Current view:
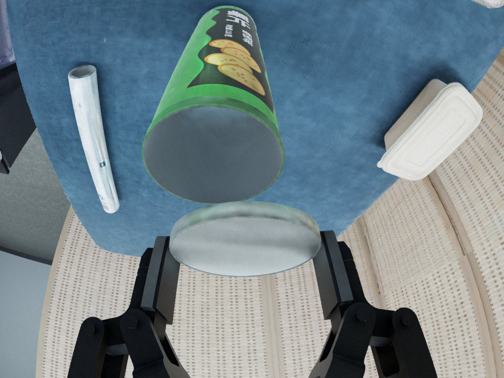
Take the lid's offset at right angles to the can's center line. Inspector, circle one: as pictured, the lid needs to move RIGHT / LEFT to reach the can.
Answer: Left
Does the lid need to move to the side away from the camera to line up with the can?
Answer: No
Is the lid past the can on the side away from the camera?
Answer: Yes
